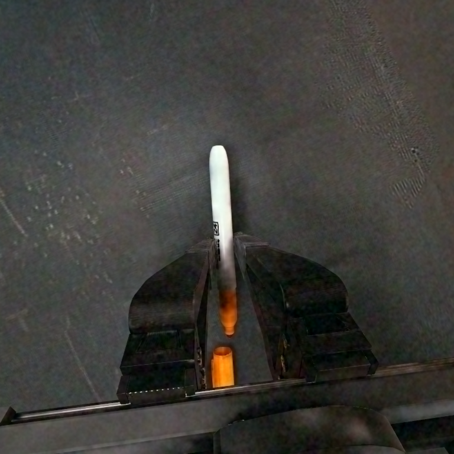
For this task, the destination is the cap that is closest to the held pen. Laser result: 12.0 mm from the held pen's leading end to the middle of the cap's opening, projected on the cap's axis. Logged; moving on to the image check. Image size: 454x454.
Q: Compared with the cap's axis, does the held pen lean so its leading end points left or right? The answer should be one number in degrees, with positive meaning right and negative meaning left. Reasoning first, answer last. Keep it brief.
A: Leading end at [229, 338]
50 mm back along its center line: [225, 267]
If it were straight, that would be at [225, 263]
The difference has a component of 0.4 px left
At about 1.53 px/mm, that's 0.4 / 1.53 = 0.3 mm
Its back end leans asin(0.3 / 50) = 0° that way
=> 0
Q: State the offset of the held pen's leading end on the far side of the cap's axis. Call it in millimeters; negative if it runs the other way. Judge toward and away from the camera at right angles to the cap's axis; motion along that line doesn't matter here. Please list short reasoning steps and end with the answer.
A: Leading end at [229, 338], cap at [222, 351]
Gap along the axis ≈ 12.0 mm
Pushed straight in, it lands at [231, 356]
Its miss has a component of 5.7 px towards the camera
Scale that way ≈ 0.77 px/mm
Offset = 5.7 / 0.77 = 7.4 mm
=> -7.4
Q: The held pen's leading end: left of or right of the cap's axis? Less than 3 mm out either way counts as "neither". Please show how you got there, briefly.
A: Leading end at [229, 338], cap at [222, 351]
Gap along the axis ≈ 12.0 mm
Pushed straight in, it lands at [231, 356]
Its miss has a component of 8.2 px right
Scale that way ≈ 1.46 px/mm
Offset = 8.2 / 1.46 = 5.6 mm
=> Right
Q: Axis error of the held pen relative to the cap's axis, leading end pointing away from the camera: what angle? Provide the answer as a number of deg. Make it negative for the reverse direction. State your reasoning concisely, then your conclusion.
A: If it were straight, the held pen would be seen about 65° from end-on
It's seen about 54° from end-on
Its back end leans 65 - 54 = 11° towards the camera, so its leading end points away from the camera
=> 11
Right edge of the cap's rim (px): [230, 350]
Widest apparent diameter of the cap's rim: 16 px
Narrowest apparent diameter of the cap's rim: 8 px
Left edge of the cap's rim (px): [214, 351]
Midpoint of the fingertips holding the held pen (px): [223, 239]
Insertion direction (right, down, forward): [0.06, 1.00, 0.00]
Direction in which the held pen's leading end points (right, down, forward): [0.06, 0.98, 0.19]
